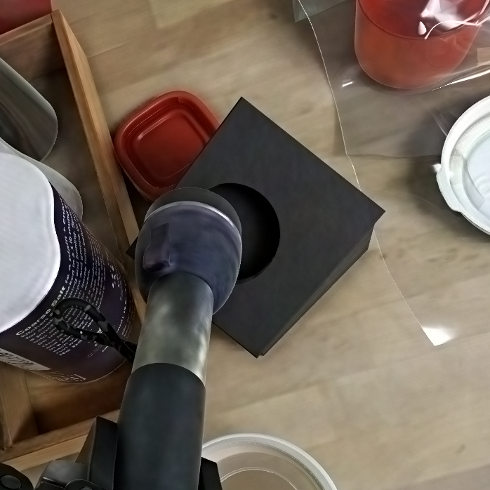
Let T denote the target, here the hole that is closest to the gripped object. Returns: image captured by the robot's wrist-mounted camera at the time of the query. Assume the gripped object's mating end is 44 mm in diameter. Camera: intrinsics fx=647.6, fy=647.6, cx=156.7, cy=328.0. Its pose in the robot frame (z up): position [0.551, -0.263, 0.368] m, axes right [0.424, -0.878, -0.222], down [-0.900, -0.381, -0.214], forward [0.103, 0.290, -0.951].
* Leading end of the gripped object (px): (192, 230)
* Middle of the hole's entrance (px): (228, 235)
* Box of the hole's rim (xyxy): [179, 183, 279, 284]
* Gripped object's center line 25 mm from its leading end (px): (186, 264)
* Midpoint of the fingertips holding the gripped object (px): (146, 464)
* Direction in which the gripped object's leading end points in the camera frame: [0.14, -0.67, 0.73]

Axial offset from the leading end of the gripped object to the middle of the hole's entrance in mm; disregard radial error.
Hard to tell from nearly end-on: probably 34 to 68 mm. A side view would settle it.
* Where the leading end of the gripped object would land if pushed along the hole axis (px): (204, 223)
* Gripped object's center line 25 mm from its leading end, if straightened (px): (182, 235)

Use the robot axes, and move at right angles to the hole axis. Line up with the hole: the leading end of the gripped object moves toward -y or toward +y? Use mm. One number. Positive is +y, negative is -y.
-12.8

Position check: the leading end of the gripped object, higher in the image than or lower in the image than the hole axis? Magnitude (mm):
5.3 mm higher

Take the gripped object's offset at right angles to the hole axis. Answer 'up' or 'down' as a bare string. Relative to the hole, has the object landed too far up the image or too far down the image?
up

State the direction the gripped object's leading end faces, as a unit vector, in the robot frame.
[0.73, 0.35, -0.59]

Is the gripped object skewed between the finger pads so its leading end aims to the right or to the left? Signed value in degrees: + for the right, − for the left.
-0.8

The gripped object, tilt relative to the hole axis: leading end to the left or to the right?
Left

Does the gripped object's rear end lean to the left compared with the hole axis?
No

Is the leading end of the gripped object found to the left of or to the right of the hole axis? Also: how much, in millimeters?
11.9 mm left

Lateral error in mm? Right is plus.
-11.9 mm

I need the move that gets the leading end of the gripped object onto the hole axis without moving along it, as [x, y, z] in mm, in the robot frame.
[-0.3, -12.8, -2.7]

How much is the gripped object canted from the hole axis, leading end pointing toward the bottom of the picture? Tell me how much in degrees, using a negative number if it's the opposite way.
-28.8

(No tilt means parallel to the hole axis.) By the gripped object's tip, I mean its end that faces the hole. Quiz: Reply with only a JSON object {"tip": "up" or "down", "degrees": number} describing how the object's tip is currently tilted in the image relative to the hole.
{"tip": "up", "degrees": 28.8}
